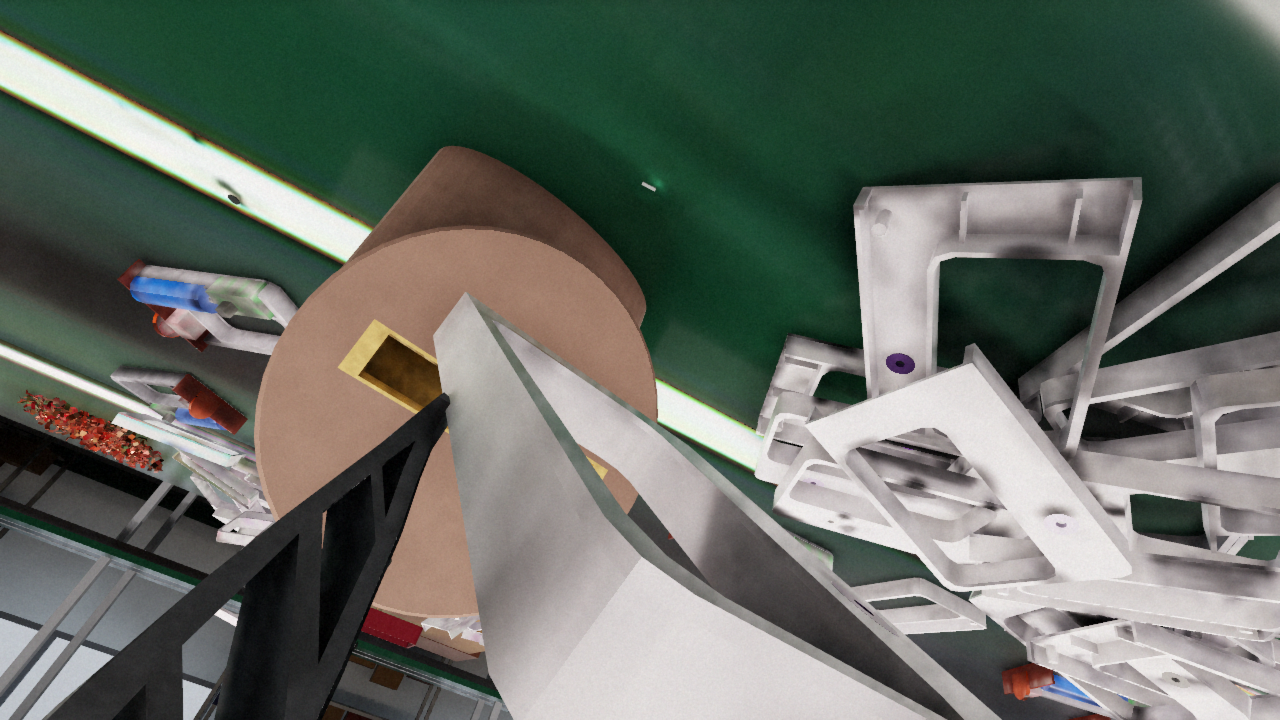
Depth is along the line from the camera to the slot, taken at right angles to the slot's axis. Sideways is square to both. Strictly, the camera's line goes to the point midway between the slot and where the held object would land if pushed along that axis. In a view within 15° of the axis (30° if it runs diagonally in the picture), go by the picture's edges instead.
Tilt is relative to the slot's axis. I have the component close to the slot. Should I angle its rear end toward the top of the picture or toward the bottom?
Top

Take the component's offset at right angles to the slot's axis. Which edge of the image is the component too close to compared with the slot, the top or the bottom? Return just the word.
top

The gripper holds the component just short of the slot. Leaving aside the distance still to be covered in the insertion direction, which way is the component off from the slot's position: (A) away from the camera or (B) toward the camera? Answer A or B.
A
